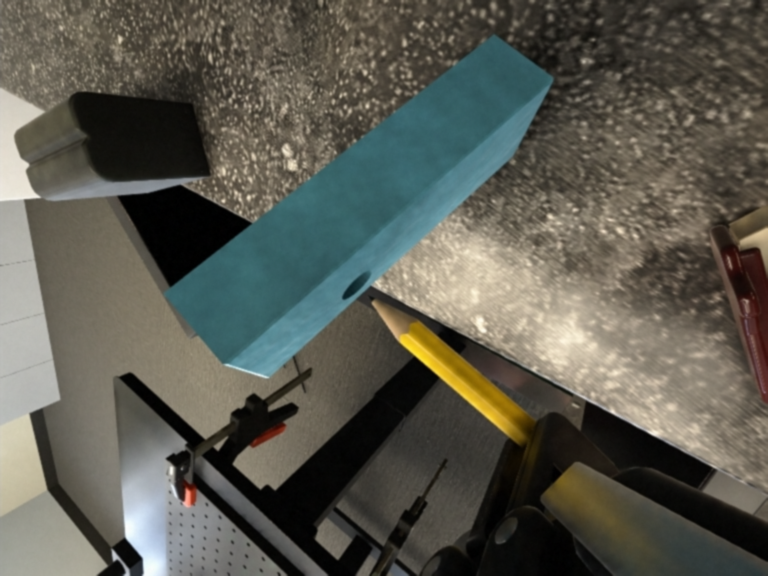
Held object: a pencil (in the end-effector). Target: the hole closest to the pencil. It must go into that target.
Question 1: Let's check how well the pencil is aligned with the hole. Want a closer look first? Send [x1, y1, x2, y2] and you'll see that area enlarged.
[300, 240, 460, 400]
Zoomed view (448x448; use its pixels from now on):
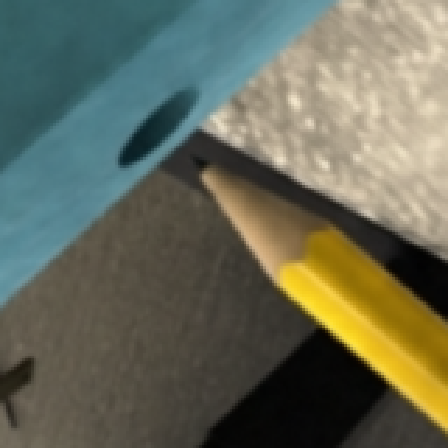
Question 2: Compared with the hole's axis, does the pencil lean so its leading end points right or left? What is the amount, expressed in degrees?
Left, 4°
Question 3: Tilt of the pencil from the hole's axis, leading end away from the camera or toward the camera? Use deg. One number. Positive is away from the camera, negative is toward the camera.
-7
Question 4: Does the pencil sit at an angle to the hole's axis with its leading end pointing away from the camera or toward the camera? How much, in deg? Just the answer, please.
Toward, 7°
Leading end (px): (188,154)
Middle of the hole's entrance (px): (159,126)
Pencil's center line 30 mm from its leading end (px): (431,363)
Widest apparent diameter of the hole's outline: 113 px
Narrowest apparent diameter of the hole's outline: 29 px
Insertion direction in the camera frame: [-0.70, -0.69, 0.20]
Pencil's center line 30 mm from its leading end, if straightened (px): (418,385)
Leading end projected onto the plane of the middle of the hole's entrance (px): (155,121)
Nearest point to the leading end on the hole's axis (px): (192,159)
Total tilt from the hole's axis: 8°
